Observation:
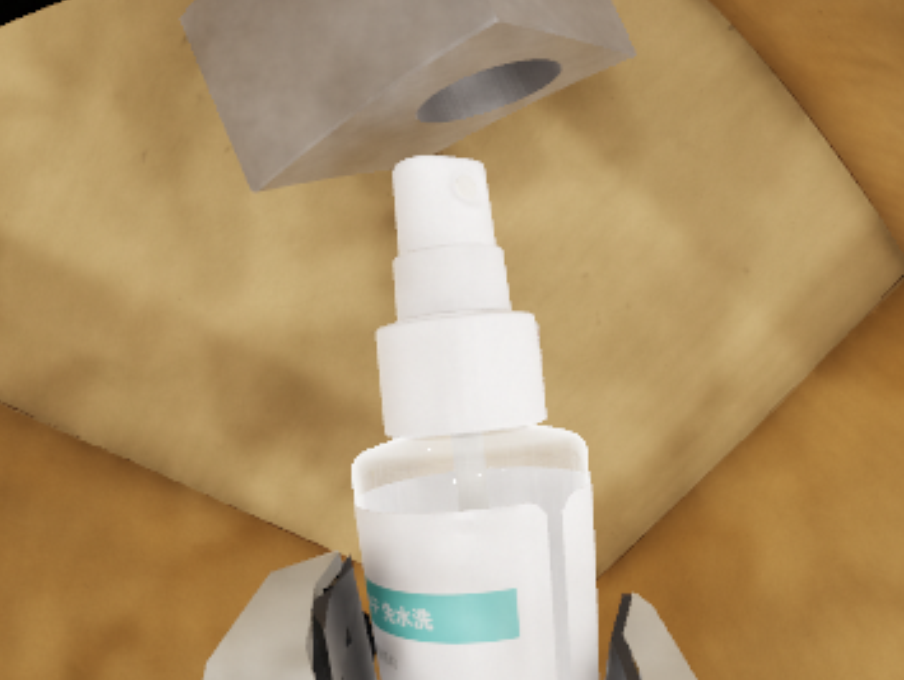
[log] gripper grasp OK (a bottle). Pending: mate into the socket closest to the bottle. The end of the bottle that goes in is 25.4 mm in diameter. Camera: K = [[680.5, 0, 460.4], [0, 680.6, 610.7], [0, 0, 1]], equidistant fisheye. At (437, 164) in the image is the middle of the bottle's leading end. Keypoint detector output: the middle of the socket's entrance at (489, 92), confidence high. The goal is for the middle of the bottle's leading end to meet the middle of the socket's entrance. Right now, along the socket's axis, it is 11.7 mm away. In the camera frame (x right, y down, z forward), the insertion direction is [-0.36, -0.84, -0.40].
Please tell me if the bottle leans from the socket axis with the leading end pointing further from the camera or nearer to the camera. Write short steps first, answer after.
If it were straight, the bottle would be seen about 78° from end-on
It's seen about 72° from end-on
Its back end leans 78 - 72 = 6° nearer to the camera, so its leading end points further from the camera
Final answer: further

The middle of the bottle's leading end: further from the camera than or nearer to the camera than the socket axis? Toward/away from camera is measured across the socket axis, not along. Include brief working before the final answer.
Leading end at (437, 164), socket at (489, 92)
Gap along the axis ≈ 11.7 mm
Pushed straight in, it lands at (411, 104)
Its miss has a component of 15.1 px nearer to the camera
Scale that way ≈ 1.6 px/mm
Offset = 15.1 / 1.6 = 9.4 mm
Final answer: nearer

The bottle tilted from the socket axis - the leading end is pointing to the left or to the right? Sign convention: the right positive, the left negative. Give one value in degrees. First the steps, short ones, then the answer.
Leading end at (437, 164)
50 mm back along its center line: (468, 457)
If it were straight, that would be at (543, 436)
The difference has a component of 73.8 px to the left
At about 5.89 px/mm, that's 73.8 / 5.89 = 12.5 mm
Its back end leans asin(12.5 / 50) = 14° that way, so its leading end points to the right
Final answer: 14
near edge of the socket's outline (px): (483, 70)
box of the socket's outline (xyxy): [416, 59, 561, 123]
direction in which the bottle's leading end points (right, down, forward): [-0.10, -0.93, -0.34]
